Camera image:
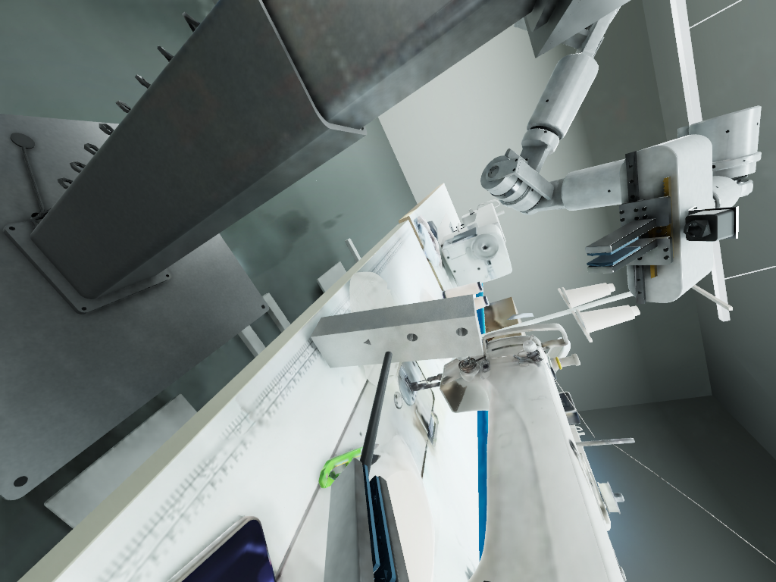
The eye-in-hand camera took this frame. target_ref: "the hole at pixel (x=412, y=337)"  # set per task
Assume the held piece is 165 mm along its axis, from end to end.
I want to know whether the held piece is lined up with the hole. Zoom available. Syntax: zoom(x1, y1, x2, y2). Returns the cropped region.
zoom(340, 310, 440, 410)
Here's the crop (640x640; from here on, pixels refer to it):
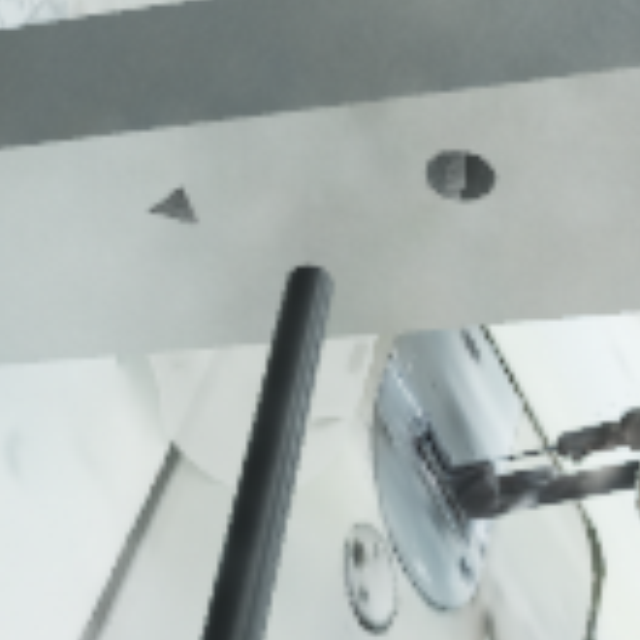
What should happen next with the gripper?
Tilt the held piece's back end 13 deg away from the camera, pivoting on its leading end. Shift the held piece 18.9 mm right and 5.7 mm toward the camera. Then push it straight in.
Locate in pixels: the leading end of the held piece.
x=309, y=284
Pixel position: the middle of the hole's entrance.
x=460, y=176
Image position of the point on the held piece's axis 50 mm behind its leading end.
x=257, y=526
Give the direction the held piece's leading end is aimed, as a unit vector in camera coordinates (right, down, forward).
[0.13, -0.38, 0.92]
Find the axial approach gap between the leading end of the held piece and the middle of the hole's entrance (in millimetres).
22.3 mm
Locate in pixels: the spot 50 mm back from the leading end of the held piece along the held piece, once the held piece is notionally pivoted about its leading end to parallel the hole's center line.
x=237, y=589
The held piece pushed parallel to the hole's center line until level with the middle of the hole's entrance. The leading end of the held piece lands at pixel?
x=335, y=176
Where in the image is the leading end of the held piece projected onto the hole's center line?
x=443, y=285
